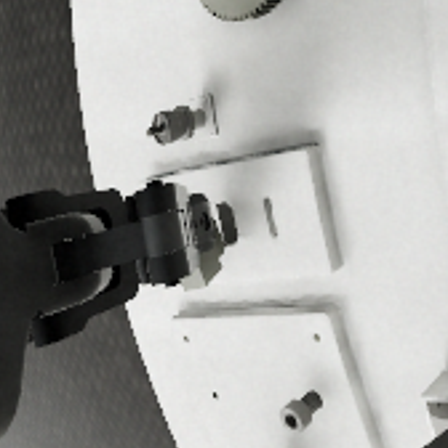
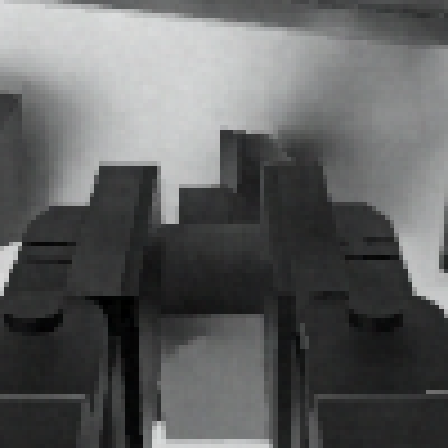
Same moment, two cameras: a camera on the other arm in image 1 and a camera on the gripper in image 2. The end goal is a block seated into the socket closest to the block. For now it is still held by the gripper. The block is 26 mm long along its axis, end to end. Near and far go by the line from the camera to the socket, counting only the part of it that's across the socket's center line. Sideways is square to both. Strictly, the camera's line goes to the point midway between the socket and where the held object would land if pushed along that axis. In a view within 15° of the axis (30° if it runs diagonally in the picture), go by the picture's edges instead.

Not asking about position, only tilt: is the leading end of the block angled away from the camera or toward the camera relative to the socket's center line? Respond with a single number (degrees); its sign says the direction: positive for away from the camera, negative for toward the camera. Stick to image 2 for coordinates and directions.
-4
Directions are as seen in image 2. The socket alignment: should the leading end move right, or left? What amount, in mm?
2.9 mm right
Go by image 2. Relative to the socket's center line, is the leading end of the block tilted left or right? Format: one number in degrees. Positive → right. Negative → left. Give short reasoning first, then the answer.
Leading end at (213, 235)
20 mm back along its center line: (213, 344)
If it were straight, that would be at (172, 320)
The difference has a component of 47.8 px right
At about 8.53 px/mm, that's 47.8 / 8.53 = 5.6 mm
Its back end leans asin(5.6 / 20) = 16° that way, so its leading end points left
Answer: -16
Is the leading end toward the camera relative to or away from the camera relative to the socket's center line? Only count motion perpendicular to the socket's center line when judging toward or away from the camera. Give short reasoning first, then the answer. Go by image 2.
Image 2: leading end at (213, 235), socket at (256, 197)
Image 1: leading end at (213, 236), socket at (227, 223)
Let g be the gap along the axis, d the offset away from image 2's camera, and s the offset to the right in image 2
s ≈ -2.9 mm
In image 2 it looks 6.9 mm out along the axis: 0.52 g + 0.85 d + 0.01 s = 6.9
In image 1 it looks 7.8 mm out along the axis: 0.74 g + 0.35 d - 0.57 s = 7.8
Solving: g = 6.3 mm, d = 4.3 mm
Answer: Away
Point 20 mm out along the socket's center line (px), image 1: (196, 238)
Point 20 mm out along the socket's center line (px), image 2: (220, 276)
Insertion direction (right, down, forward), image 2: [0.21, -0.35, 0.92]
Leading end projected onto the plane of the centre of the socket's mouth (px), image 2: (225, 212)
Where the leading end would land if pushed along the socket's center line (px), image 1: (223, 231)
